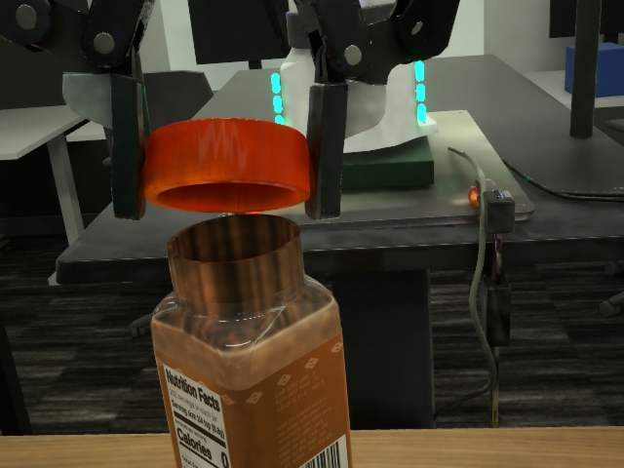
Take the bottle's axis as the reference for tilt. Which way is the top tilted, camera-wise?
Away from the camera.
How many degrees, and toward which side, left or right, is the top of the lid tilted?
6.6 degrees, right
